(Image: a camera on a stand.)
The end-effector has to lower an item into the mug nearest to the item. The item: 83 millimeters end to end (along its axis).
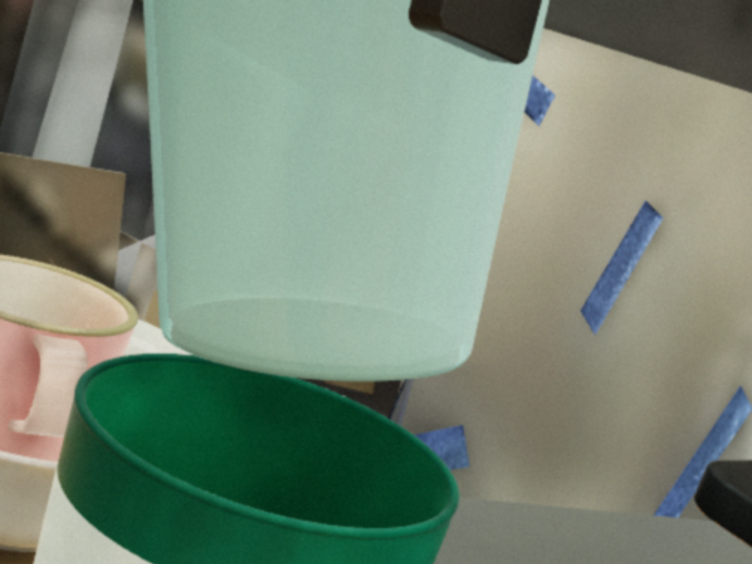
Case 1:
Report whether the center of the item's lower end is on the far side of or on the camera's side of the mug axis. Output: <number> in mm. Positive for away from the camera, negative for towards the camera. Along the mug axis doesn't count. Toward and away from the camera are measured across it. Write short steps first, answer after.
Lower end at x=316, y=343, mug at x=273, y=434
Gap along the axis ≈ 17.4 mm
Pushed straight in, it lands at x=290, y=425
Its miss has a component of 13.9 px away from the camera
Scale that way ≈ 1.82 px/mm
Offset = 13.9 / 1.82 = 7.6 mm
Answer: +7.6
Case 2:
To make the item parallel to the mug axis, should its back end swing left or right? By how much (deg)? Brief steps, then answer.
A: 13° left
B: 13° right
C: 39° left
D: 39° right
Lower end at x=316, y=343
50 mm back along its center line: x=338, y=77
If it were straight, that would be at x=399, y=91
The difference has a component of 62.8 px left
At about 5.54 px/mm, that's 62.8 / 5.54 = 11.3 mm
Its back end leans asin(11.3 / 50) = 13° that way, so its lower end points right
Answer: B
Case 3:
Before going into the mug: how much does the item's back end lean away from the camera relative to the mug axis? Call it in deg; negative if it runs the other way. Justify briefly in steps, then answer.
If it were straight, the item would be seen about 73° from end-on
It's seen about 77° from end-on
Its back end leans 77 - 73 = 4° away from the camera, so its lower end points towards the camera
Answer: +4
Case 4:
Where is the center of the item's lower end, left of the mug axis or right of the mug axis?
Right
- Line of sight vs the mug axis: 70°
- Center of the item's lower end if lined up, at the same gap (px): x=300, y=350
